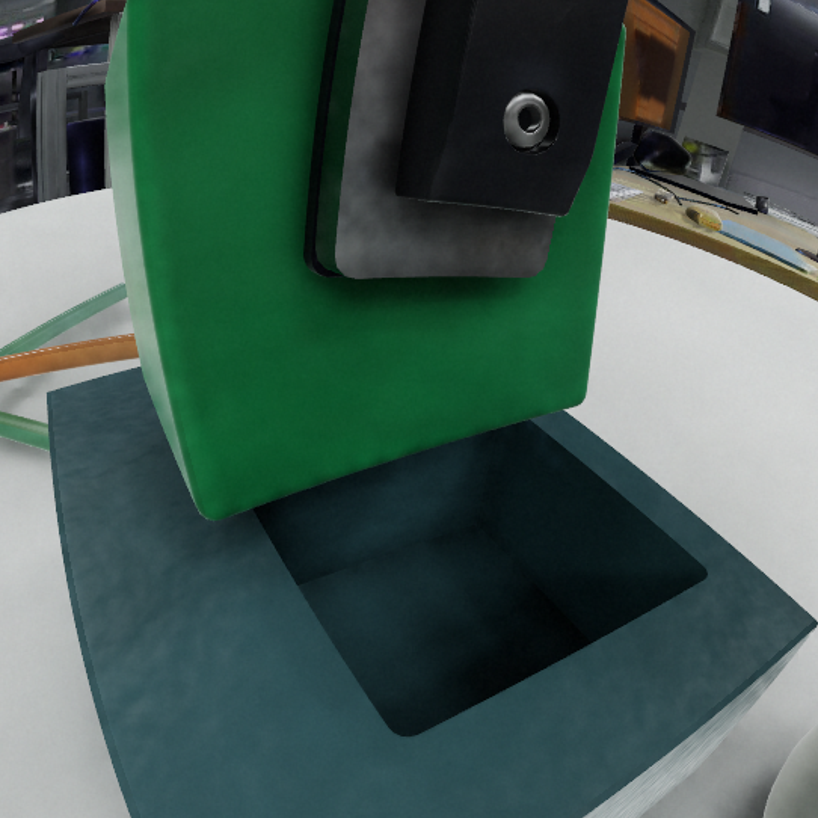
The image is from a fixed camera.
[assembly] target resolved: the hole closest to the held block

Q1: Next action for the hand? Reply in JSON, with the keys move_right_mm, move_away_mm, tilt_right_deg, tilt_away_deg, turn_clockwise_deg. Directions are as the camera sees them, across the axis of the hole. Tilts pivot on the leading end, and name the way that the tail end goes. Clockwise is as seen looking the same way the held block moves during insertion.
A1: {"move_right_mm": 19.7, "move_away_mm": -13.2, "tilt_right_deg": 8, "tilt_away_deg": -4, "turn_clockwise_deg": -1}
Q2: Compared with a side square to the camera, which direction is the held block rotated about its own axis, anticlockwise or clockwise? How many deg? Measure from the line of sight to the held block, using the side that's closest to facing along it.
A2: Anticlockwise, 21°
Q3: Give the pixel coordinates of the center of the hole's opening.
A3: [467, 515]
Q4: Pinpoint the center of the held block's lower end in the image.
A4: [338, 387]
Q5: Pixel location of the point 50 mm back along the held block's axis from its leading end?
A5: [327, 21]
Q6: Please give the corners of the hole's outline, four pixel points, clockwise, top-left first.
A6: [227, 463], [504, 399], [713, 574], [399, 743]
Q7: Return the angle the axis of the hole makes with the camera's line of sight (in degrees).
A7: 51°
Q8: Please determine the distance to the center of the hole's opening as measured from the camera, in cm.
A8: 8.2 cm
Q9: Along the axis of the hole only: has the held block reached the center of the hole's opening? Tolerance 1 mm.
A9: No
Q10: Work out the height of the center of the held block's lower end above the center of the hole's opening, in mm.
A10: 10.3 mm
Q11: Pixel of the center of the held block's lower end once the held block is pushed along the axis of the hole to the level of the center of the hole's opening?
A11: [335, 447]
